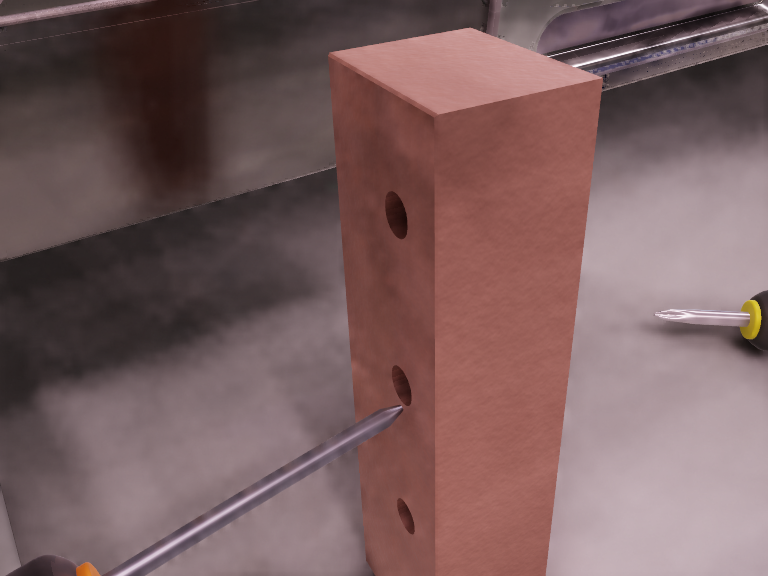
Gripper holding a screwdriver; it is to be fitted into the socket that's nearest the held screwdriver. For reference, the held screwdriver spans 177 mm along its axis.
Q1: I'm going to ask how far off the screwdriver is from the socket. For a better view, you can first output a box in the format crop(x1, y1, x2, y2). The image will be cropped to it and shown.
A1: crop(240, 280, 460, 500)
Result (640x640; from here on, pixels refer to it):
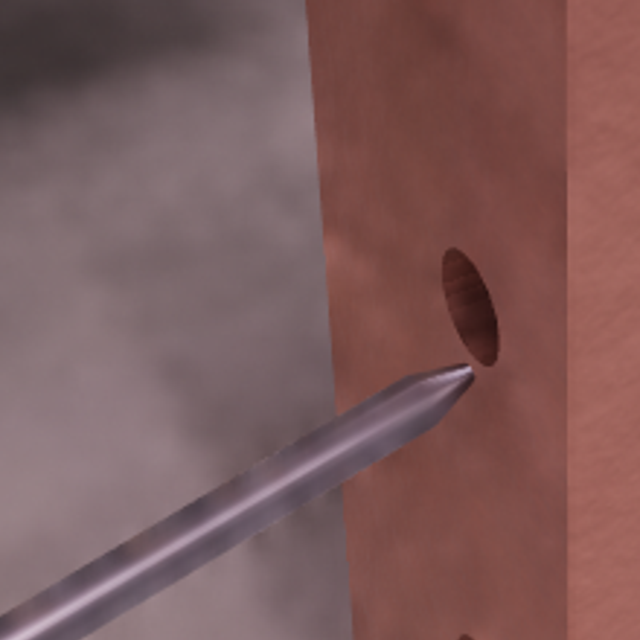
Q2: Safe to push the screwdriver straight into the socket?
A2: Not yet. Tilt the screwdriver's rear end 10° up in the image and 5° closer to the camera, pivoting on its leading end. Shift the screwdriver 4.5 mm up in the image. Then slide it straight in.
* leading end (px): (469, 371)
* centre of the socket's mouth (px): (470, 307)
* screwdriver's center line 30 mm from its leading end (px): (123, 583)
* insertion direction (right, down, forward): [0.89, -0.27, 0.37]
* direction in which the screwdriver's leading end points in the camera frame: [0.83, -0.46, 0.31]
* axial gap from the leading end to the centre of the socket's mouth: 2.3 mm
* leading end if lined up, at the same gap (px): (443, 316)
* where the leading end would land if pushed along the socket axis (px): (496, 361)
